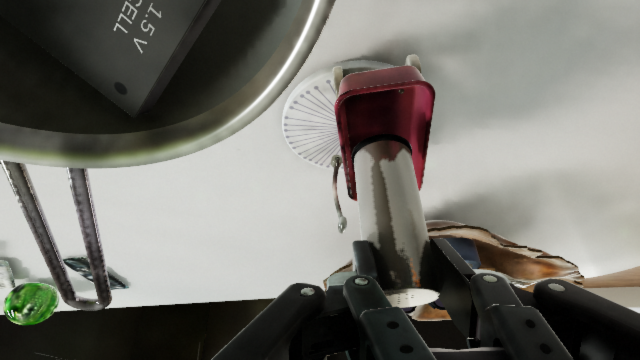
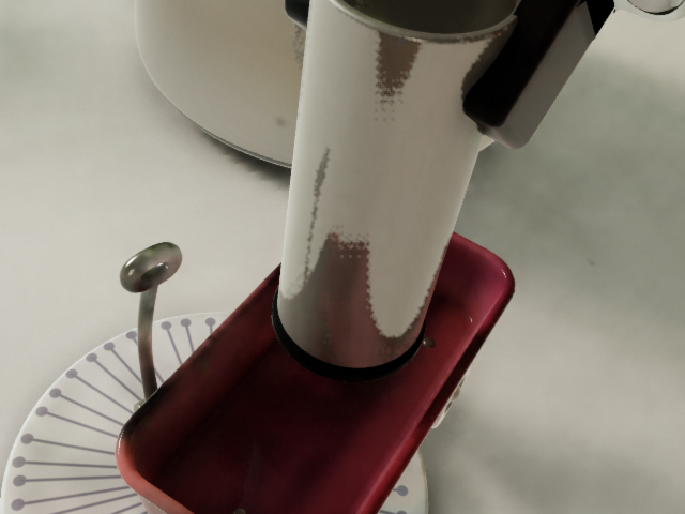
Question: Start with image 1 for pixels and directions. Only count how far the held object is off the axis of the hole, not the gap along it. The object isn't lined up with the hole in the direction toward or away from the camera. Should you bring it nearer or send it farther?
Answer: Farther
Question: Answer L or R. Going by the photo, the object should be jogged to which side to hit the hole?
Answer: R
